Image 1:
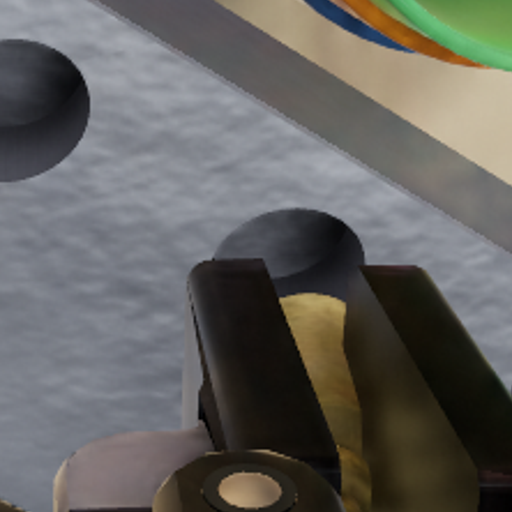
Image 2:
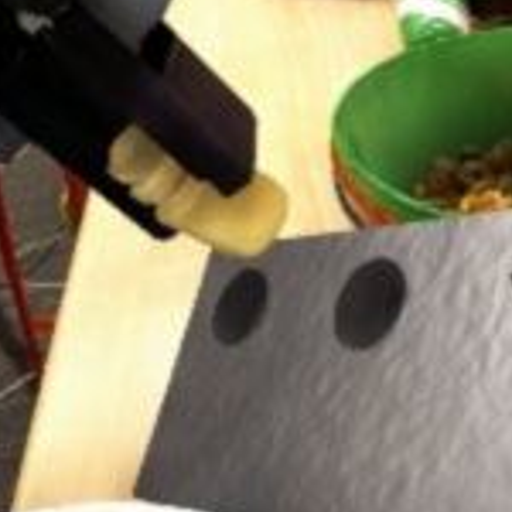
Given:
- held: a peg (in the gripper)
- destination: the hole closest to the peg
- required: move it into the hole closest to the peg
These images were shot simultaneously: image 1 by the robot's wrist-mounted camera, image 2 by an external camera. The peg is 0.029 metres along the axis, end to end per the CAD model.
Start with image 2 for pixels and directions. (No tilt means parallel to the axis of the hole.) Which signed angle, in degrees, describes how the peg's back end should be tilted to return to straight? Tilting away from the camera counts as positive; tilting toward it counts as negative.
-2°

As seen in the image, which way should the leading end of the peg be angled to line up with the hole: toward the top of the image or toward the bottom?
bottom

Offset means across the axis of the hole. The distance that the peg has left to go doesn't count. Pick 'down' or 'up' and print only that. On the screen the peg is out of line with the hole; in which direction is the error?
up

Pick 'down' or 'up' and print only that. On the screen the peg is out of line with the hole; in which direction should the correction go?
down

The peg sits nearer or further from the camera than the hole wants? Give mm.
Further, 8.1 mm.
